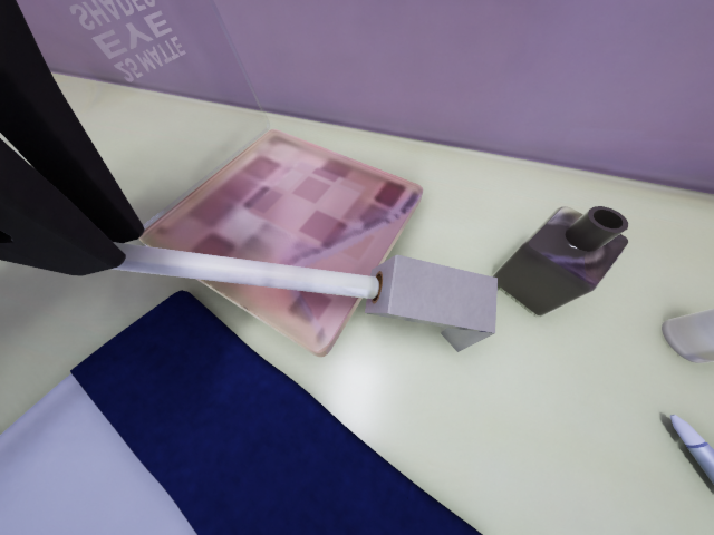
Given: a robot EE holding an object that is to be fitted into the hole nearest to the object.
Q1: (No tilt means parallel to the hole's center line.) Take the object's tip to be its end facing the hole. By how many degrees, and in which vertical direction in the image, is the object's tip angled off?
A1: 4° up
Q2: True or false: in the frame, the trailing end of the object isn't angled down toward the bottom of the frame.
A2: False
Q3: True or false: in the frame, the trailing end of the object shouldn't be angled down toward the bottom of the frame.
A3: True
